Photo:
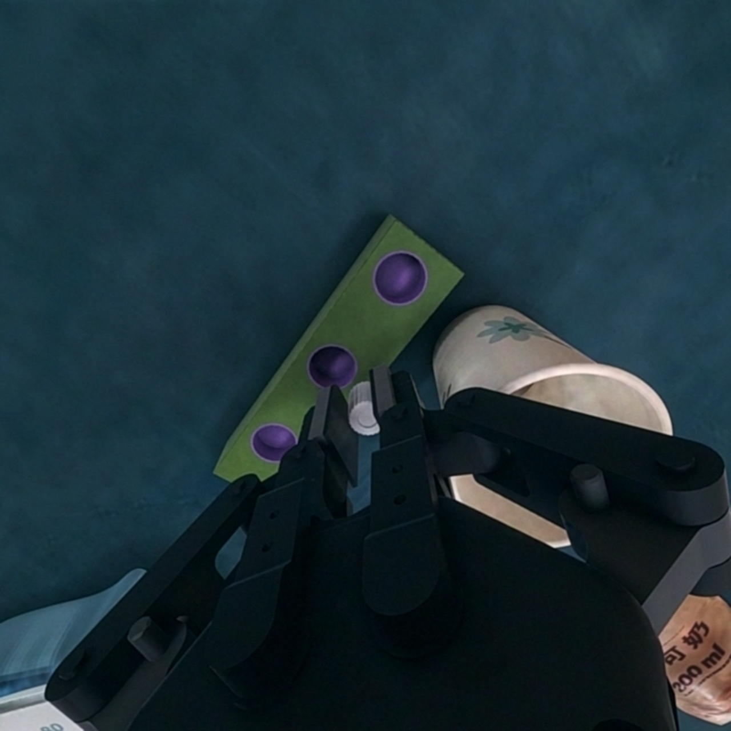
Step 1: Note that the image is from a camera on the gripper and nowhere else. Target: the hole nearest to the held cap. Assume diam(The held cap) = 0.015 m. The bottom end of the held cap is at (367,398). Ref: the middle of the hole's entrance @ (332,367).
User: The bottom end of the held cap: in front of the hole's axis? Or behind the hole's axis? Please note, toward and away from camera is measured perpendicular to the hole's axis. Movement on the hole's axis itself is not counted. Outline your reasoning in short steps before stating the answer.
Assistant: Leading end at (367,398), hole at (332,367)
Gap along the axis ≈ 17.5 mm
Pushed straight in, it lands at (365,379)
Its miss has a component of 11.3 px away from the viewer
Scale that way ≈ 2.07 px/mm
Offset = 11.3 / 2.07 = 5.5 mm
Final answer: Behind
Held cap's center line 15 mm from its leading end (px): (367,415)
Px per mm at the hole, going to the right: 2.3
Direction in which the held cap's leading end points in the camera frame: [-0.01, -0.35, 0.94]
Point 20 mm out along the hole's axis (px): (330,389)
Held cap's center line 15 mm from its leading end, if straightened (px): (368,417)
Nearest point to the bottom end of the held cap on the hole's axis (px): (330,386)
